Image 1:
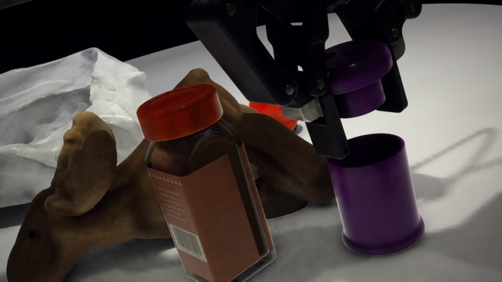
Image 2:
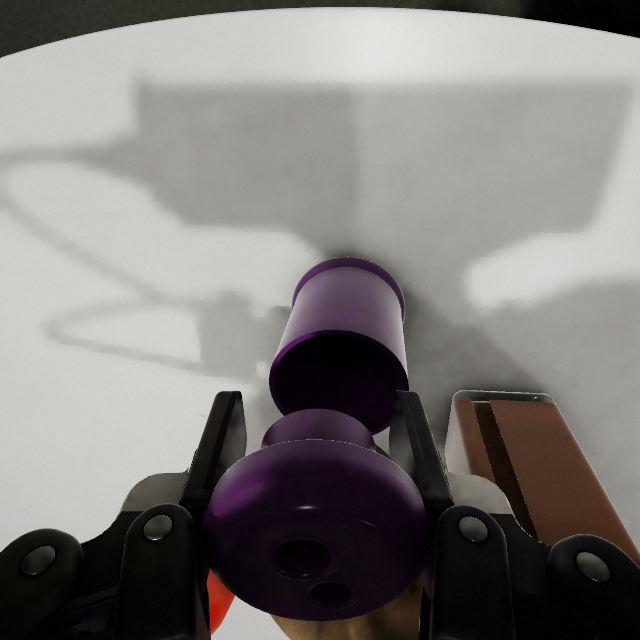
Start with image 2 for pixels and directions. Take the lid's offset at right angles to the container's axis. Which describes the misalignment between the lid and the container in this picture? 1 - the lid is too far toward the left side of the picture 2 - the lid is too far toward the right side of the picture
1
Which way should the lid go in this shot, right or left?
It should go right.
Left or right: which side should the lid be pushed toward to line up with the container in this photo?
right
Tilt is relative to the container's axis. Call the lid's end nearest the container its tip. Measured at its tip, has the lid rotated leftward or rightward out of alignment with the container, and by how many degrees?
Leftward, 6°
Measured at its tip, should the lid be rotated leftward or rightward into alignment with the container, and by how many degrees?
Rightward, 6°
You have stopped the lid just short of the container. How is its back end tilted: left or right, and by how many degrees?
Right, 6°
